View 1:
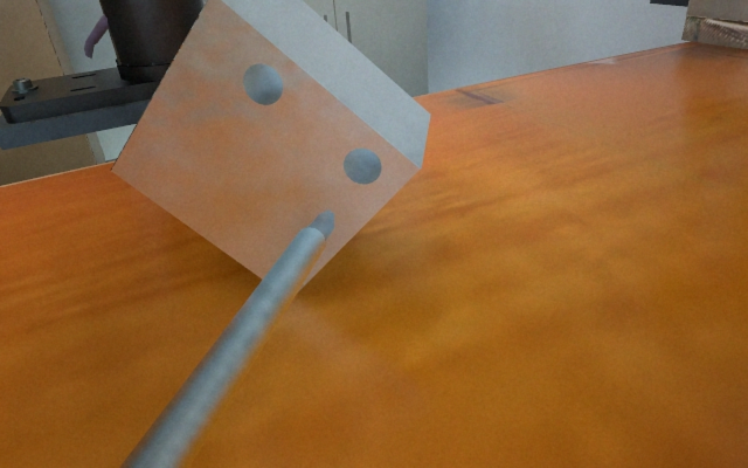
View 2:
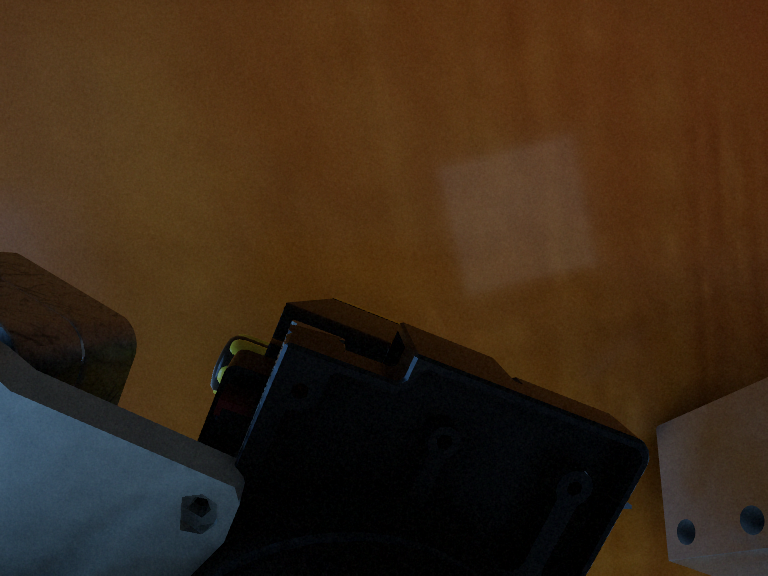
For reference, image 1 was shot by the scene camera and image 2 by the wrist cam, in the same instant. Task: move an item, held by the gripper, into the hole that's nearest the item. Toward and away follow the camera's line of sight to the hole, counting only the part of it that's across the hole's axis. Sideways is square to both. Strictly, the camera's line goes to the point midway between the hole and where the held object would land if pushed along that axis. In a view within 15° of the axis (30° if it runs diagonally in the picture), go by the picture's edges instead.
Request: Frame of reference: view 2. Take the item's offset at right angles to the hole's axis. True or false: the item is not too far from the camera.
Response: True

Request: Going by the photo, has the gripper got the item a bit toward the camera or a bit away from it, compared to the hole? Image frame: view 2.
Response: A bit toward the camera, 2 mm.

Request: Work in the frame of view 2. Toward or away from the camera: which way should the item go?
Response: Away from the camera

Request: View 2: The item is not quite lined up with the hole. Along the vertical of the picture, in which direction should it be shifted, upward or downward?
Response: Downward

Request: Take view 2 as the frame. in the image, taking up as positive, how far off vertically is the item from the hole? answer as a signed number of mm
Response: +2 mm

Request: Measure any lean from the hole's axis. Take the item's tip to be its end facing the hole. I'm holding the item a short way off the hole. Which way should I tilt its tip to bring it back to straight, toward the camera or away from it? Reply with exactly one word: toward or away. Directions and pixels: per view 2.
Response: toward

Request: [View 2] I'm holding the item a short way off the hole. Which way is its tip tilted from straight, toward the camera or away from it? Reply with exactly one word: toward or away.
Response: away

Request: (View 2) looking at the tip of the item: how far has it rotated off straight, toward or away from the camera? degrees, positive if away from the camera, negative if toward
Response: +5.9°
